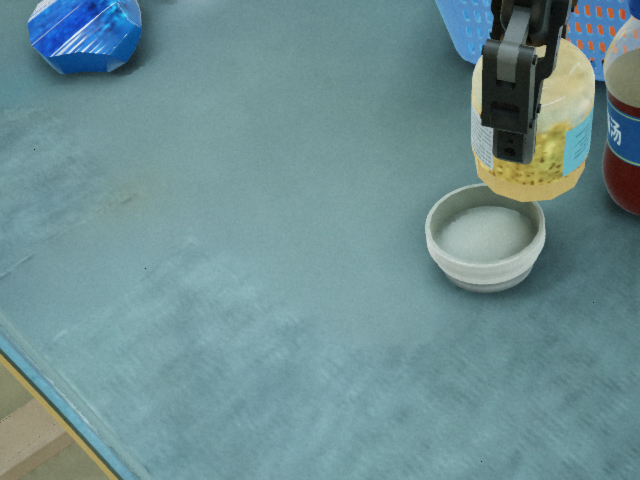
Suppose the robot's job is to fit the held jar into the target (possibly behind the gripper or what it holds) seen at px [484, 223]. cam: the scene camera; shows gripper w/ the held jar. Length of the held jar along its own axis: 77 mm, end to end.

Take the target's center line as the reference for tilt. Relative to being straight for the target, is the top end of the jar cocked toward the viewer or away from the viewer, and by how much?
Toward the viewer, 4.3°

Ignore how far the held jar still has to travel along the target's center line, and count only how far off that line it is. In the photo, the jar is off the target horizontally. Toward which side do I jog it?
The left side

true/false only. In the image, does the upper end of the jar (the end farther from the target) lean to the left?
false

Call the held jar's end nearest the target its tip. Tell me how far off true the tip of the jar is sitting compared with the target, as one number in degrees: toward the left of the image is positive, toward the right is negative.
4.2°

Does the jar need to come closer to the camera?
Yes.
